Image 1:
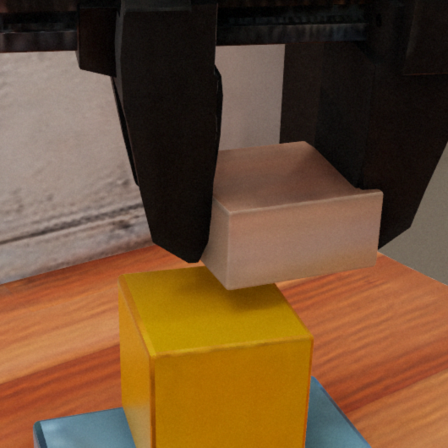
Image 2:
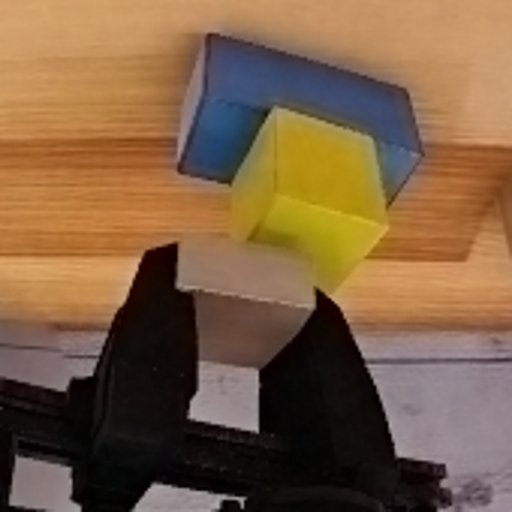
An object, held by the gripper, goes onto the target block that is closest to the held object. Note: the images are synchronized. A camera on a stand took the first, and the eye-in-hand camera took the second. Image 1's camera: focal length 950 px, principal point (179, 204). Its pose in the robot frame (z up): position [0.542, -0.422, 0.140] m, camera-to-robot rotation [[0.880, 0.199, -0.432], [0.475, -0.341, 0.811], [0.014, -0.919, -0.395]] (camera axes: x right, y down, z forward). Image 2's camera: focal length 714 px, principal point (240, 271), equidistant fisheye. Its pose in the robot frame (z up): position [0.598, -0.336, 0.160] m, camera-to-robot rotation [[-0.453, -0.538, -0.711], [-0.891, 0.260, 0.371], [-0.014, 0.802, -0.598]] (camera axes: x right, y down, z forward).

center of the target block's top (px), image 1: (210, 302)
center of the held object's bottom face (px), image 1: (267, 245)
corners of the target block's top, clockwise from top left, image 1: (116, 272), (260, 258), (316, 336), (149, 356)
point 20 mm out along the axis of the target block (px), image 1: (213, 197)
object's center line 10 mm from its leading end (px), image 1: (269, 196)
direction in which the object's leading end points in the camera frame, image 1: [-0.01, 0.93, 0.38]
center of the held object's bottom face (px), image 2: (232, 278)
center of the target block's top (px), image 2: (306, 250)
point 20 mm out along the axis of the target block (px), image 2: (310, 324)
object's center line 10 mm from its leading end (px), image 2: (231, 315)
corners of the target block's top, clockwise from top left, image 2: (275, 194), (392, 227), (332, 297), (226, 272)
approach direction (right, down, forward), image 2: [0.01, -0.80, 0.60]
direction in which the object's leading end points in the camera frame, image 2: [0.02, -0.81, 0.58]
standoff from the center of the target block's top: 0.45 cm
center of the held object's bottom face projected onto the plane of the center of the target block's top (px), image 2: (232, 263)
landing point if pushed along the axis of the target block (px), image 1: (266, 267)
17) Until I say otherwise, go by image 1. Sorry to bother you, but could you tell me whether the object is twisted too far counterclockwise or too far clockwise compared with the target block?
Counterclockwise
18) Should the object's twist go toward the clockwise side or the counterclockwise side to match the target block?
clockwise
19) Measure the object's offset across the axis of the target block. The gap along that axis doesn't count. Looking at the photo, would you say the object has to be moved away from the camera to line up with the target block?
No
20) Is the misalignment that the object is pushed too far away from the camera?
Yes
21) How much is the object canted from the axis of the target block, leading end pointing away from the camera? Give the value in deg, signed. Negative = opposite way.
-1
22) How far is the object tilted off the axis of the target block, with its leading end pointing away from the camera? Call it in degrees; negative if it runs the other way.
-1
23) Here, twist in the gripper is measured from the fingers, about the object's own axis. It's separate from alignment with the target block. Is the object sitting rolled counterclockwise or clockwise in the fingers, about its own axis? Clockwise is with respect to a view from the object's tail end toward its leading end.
counterclockwise
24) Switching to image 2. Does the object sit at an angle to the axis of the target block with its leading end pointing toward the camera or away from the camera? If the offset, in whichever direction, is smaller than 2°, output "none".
none
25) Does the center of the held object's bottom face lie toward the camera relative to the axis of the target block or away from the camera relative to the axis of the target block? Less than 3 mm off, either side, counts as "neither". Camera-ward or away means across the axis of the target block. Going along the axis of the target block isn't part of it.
away
